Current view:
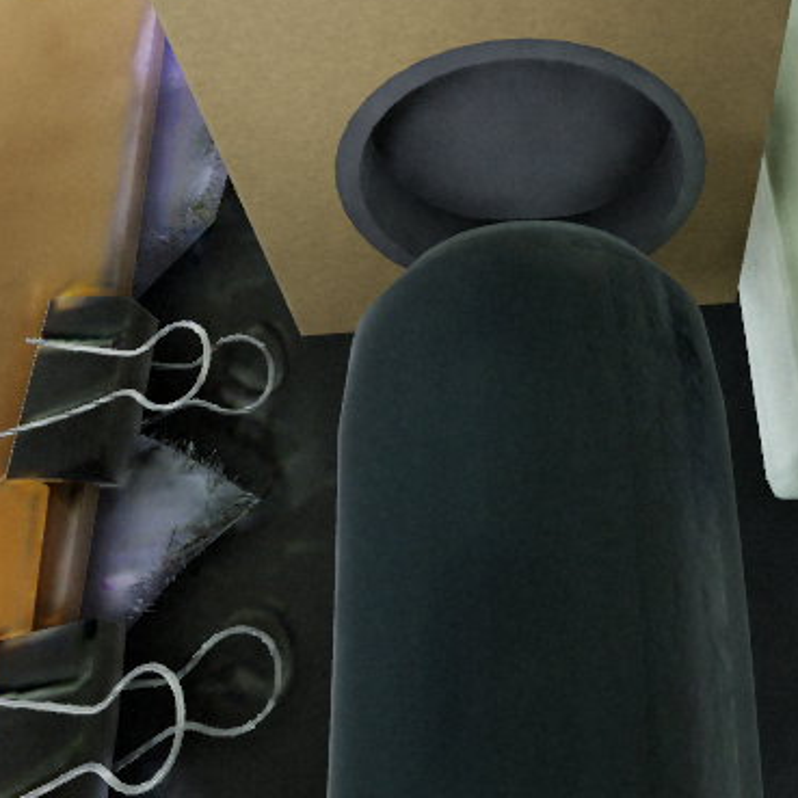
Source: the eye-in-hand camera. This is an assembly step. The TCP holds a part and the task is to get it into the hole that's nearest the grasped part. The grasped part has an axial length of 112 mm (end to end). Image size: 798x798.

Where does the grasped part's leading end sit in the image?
(531, 301)
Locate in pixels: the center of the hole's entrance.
(525, 184)
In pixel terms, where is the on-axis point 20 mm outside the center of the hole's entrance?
(528, 282)
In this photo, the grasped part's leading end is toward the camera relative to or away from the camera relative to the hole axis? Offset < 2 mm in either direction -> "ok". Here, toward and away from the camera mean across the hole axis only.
away
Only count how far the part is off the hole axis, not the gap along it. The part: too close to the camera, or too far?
Too far
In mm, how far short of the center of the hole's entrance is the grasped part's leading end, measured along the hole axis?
19.0 mm
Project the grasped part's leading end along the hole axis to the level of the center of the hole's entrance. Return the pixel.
(528, 210)
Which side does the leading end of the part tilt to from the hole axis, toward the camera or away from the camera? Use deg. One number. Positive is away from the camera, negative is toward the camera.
0
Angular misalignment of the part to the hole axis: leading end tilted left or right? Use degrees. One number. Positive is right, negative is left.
1
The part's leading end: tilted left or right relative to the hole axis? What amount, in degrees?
right, 1°
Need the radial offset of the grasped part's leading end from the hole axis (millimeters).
6.3 mm
